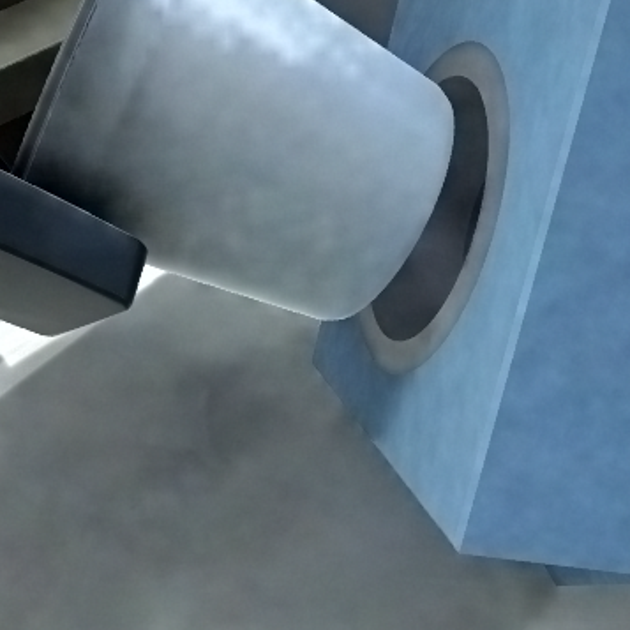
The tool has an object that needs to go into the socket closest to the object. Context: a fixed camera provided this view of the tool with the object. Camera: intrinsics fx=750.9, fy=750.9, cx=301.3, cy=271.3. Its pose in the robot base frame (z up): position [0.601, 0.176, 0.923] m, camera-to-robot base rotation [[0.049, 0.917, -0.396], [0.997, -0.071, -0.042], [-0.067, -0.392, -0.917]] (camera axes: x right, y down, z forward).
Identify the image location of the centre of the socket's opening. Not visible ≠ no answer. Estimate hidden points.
(419, 209)
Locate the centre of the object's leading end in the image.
(379, 205)
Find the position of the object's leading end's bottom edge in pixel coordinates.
(325, 321)
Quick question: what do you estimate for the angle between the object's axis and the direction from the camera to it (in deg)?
69°
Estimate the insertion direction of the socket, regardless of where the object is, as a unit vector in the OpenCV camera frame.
[0.95, 0.20, 0.23]
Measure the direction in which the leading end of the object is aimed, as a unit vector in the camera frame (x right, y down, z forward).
[0.87, 0.38, 0.30]
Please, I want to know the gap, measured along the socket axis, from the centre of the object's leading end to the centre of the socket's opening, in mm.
7.1 mm
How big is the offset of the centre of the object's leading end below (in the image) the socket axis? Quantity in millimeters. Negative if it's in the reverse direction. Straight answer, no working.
0.8
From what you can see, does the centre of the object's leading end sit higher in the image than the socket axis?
no
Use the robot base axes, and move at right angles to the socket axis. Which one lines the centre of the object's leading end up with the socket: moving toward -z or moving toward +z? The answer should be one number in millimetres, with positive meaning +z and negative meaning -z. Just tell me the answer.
-2.2
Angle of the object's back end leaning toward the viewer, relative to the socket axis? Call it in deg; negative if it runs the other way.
3
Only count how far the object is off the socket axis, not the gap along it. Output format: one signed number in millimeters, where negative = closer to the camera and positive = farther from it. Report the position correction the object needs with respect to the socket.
3.2
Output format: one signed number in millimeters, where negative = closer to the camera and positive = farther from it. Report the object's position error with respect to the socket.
-3.2
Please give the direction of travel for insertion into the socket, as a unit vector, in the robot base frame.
[0.13, 0.92, -0.36]
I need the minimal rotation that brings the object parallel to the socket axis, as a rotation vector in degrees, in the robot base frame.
[9, 2, 8]
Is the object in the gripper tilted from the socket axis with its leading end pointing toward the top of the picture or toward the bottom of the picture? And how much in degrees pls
down, 12°
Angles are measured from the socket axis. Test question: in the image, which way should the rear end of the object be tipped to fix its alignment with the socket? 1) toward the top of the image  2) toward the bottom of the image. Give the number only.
2
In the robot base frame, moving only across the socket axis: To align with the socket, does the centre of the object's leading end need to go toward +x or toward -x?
-x
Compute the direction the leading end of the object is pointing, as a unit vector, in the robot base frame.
[0.27, 0.83, -0.49]
